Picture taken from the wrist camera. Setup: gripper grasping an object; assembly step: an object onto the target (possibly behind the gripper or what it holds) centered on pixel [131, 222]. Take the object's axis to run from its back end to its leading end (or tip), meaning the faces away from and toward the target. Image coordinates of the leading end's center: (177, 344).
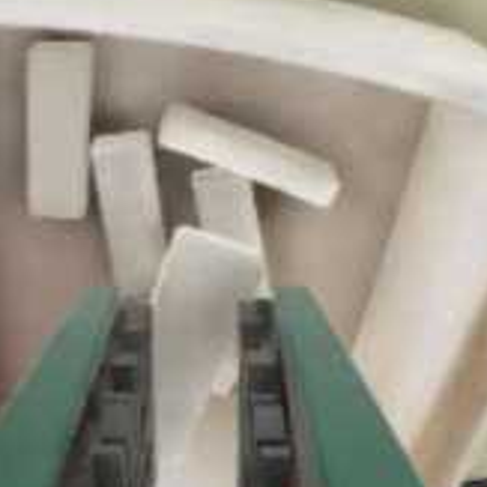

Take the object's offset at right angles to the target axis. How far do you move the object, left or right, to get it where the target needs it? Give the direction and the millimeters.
8.9 mm left
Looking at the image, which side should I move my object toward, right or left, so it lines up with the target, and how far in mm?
Left, 8.9 mm
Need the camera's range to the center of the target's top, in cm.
13.2 cm
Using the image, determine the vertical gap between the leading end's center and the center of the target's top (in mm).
46.3 mm
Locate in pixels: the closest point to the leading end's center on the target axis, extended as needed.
(104, 377)
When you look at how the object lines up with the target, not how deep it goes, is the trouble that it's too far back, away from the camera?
No
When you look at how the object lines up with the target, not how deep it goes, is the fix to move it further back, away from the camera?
Yes
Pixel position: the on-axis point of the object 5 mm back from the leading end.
(176, 367)
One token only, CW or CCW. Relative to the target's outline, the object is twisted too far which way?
CW
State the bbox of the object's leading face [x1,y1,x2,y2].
[106, 221, 263, 444]
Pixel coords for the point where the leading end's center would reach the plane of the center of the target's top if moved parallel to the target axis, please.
(183, 196)
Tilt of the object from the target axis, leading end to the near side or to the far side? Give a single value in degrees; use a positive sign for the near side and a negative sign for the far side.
-2
